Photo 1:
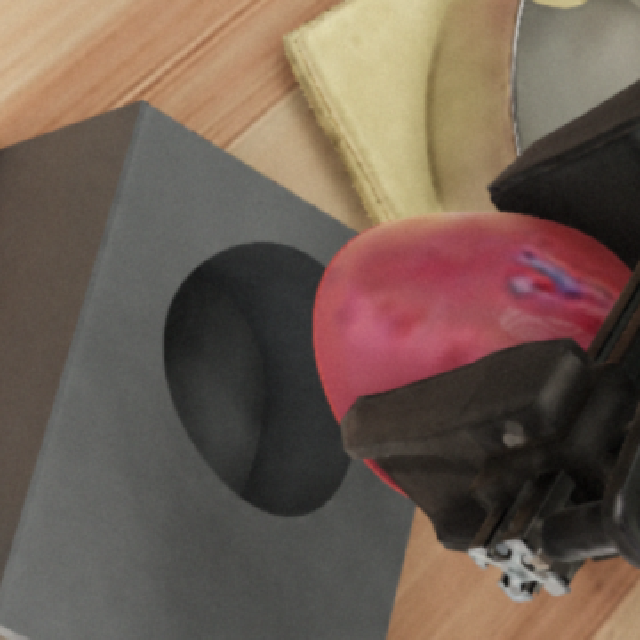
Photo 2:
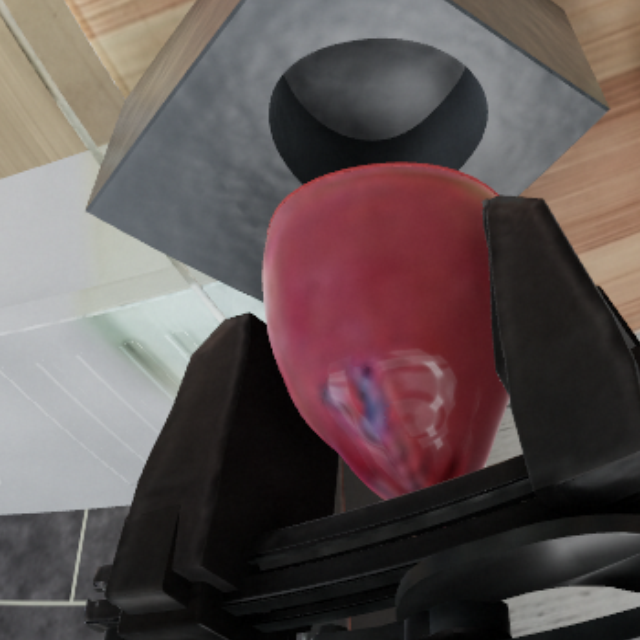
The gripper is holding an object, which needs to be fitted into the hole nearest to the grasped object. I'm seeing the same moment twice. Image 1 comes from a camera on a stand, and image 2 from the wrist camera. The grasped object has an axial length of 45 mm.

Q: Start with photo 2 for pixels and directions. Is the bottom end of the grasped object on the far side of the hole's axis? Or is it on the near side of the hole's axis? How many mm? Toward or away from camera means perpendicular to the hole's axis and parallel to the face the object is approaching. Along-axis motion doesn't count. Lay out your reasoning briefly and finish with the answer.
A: Photo 2: leading end at (390, 257), hole at (377, 132)
Photo 1: leading end at (418, 360), hole at (272, 376)
Let g be the gap along the axis, d the offset away from photo 2's camera, and s the offset to the right in photo 2
s ≈ 0.8 mm
In photo 2 it looks 21.1 mm out along the axis: 0.61 g + 0.79 d = 21.1
In photo 1 it looks 2.2 mm across the axis (down is positive): 0.99 d - 0.11 s = 2.2
Solving: g = 31.6 mm, d = 2.3 mm
Answer: 2.3 mm to the far side
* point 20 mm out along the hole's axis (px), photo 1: (357, 358)
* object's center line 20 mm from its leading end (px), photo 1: (515, 342)
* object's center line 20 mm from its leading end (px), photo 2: (399, 354)
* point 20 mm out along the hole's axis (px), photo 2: (381, 201)
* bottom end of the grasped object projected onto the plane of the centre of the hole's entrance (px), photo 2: (382, 141)
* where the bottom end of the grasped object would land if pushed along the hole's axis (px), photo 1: (280, 388)
